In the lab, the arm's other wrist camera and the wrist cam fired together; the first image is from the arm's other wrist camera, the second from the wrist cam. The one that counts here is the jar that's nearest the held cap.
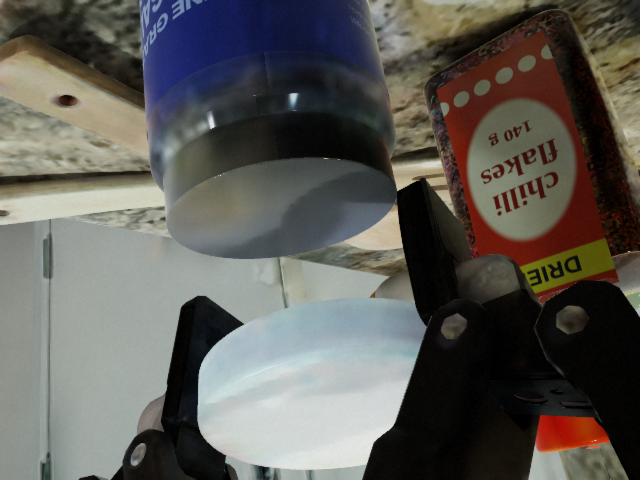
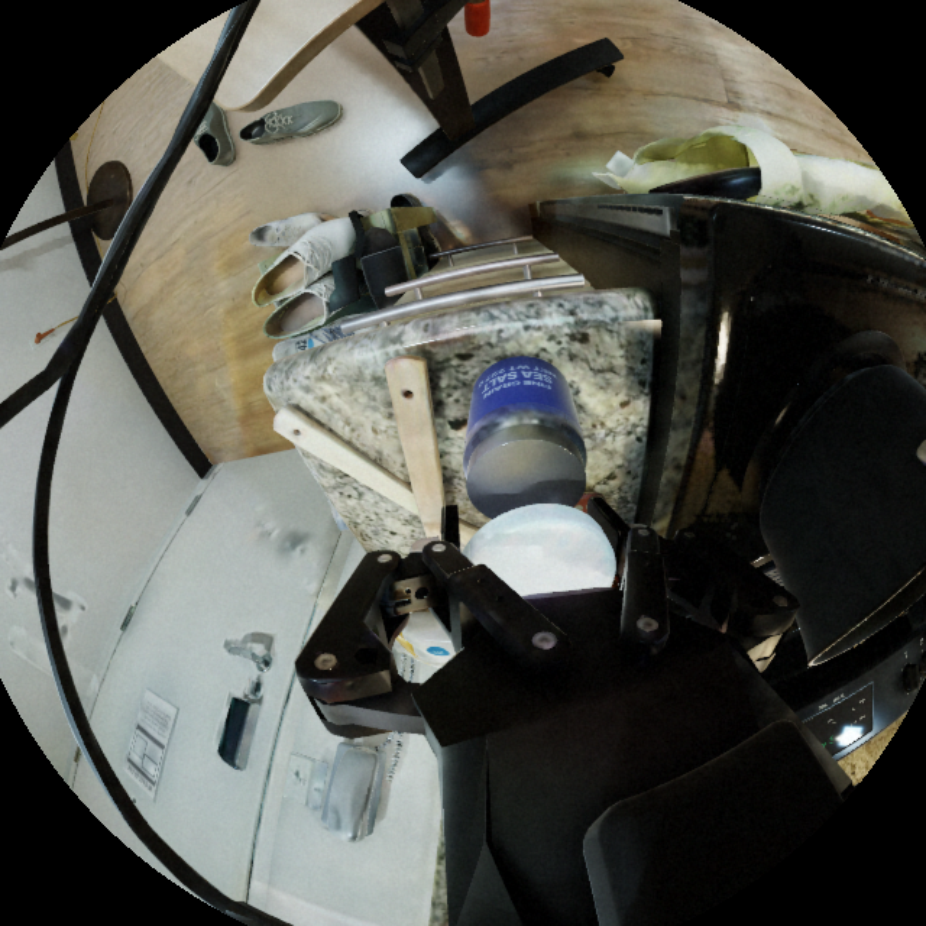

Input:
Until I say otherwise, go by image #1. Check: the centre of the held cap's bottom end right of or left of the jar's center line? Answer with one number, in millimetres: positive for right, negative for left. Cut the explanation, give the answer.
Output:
7
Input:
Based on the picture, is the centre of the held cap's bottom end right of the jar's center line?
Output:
yes
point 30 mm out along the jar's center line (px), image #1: (302, 334)
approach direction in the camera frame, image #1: [-0.16, -0.92, 0.36]
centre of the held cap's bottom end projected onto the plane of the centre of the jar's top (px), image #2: (530, 501)
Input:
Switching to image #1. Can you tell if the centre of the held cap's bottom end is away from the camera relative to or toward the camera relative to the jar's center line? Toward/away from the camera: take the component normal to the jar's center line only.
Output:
away
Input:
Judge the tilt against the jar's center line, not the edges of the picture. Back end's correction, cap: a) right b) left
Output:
a
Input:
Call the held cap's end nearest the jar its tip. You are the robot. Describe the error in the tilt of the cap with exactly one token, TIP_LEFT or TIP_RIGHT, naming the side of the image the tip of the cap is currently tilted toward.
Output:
TIP_RIGHT
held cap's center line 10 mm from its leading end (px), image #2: (539, 586)
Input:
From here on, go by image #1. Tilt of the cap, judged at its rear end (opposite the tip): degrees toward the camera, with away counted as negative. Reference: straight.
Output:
19°
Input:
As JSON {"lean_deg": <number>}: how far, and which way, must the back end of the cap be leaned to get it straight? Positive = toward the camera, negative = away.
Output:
{"lean_deg": -19}
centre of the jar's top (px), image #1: (284, 218)
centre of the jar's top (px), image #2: (526, 488)
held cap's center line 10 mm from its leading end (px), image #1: (343, 414)
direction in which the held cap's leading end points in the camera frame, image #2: [-0.03, -0.40, 0.92]
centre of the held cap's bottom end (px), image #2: (534, 570)
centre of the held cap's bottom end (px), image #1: (339, 374)
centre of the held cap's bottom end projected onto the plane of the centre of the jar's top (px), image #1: (312, 223)
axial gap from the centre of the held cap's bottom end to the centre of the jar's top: 40 mm
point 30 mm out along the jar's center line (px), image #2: (529, 539)
